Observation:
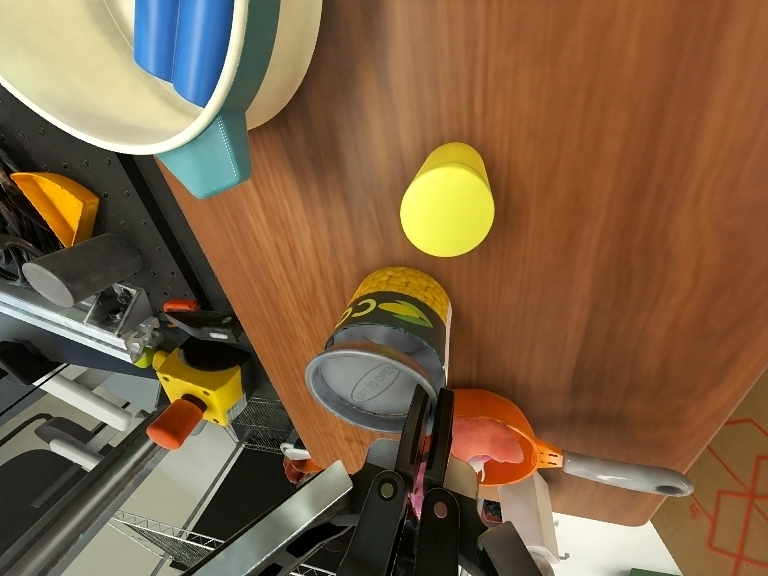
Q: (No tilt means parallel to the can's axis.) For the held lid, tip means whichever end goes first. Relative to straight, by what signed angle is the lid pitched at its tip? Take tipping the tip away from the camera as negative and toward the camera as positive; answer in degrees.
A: +6°
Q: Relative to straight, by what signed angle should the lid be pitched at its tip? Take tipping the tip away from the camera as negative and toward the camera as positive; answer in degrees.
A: -6°
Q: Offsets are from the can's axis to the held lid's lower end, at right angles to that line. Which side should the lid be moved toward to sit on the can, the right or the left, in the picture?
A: right
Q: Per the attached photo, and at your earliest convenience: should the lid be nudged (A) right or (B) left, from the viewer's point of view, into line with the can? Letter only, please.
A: A
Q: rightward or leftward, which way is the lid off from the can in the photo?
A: leftward
